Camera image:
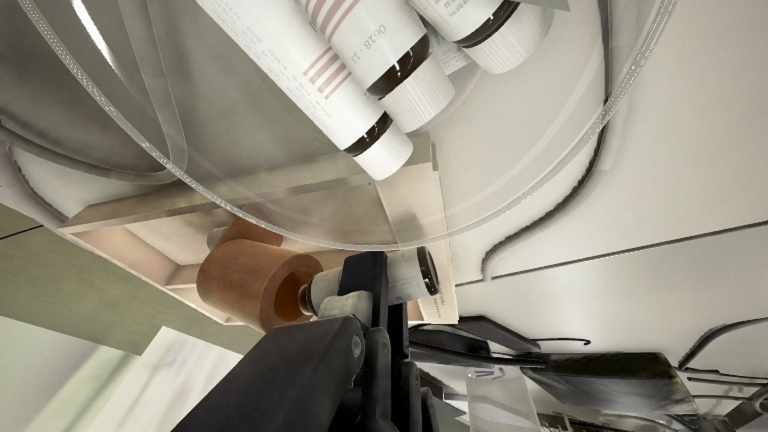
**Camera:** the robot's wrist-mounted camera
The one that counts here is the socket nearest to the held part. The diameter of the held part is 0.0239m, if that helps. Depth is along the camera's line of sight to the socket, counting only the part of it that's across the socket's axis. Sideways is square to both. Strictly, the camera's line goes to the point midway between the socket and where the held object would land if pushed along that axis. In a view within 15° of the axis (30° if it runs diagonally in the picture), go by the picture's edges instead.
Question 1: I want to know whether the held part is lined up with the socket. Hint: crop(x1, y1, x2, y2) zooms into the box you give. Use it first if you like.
crop(230, 142, 520, 432)
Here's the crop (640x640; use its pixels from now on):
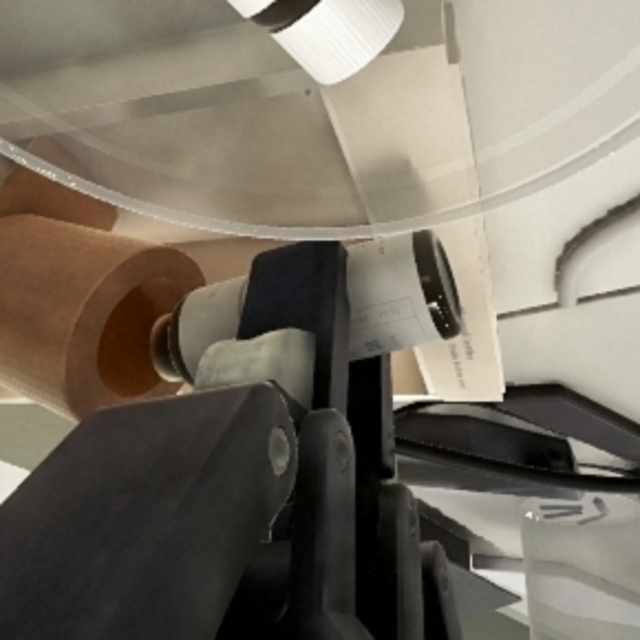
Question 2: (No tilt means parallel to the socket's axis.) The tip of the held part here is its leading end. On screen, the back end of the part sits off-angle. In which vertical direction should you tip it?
Down
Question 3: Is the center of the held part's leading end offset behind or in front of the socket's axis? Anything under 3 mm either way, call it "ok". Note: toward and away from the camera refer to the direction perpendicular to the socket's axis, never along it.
ok
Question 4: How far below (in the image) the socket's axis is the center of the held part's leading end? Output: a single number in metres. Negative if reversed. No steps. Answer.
0.0005
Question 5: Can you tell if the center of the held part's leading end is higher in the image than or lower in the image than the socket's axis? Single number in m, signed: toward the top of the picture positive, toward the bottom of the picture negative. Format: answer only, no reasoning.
-0.0005
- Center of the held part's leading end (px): x=171, y=347
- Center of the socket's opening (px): x=147, y=336
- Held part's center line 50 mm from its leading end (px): x=360, y=300
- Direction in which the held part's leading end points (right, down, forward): [-0.92, 0.30, 0.26]
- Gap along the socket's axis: 0.0076 m
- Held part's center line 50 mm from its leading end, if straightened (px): x=352, y=410
